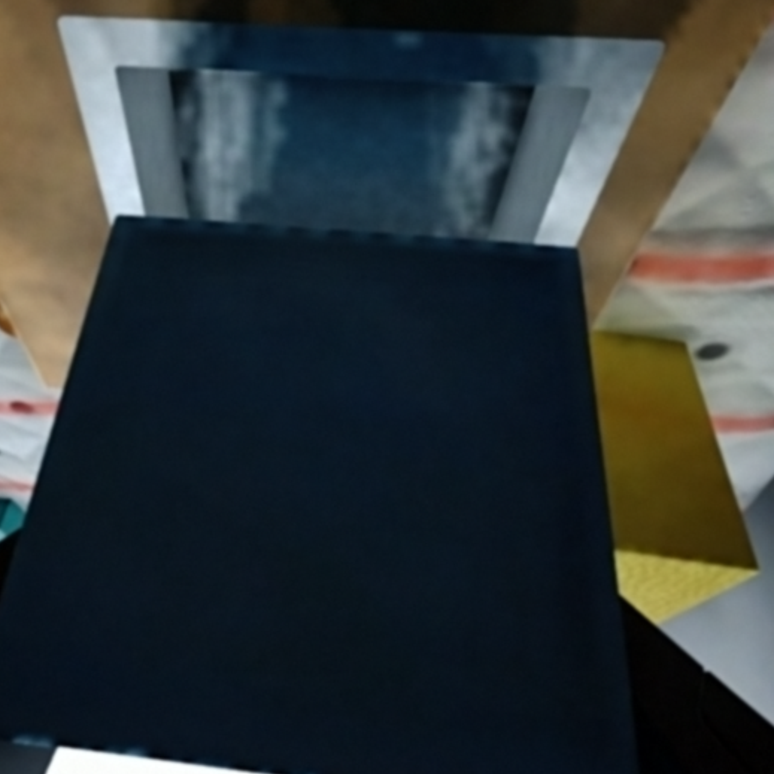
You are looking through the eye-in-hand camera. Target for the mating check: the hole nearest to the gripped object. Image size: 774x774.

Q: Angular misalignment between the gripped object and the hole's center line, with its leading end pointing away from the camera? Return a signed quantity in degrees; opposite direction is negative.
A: -10
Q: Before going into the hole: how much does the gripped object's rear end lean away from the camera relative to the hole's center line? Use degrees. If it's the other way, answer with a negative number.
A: 10
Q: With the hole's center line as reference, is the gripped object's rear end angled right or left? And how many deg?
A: 0°
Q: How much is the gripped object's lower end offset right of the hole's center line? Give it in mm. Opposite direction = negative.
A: 0.9
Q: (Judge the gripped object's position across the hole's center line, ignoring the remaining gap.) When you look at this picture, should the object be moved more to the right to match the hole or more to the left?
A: left
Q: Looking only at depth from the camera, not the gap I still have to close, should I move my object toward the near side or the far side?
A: Toward the near side.
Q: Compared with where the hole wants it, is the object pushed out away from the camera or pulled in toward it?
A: Pushed out
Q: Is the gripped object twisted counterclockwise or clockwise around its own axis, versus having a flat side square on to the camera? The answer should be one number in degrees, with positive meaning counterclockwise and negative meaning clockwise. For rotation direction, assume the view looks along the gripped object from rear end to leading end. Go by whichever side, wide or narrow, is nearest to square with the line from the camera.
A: 0
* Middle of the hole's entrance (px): (331, 252)
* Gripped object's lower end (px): (328, 339)
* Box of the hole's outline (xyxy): [106, 64, 596, 376]
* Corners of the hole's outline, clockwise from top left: (106, 64), (596, 87), (481, 376), (173, 350)
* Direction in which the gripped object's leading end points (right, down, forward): [0.12, -0.87, 0.47]
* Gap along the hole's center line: 8.8 mm
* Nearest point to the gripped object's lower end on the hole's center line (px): (327, 291)
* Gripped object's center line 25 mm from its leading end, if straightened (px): (317, 472)
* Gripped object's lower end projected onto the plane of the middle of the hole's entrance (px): (332, 300)
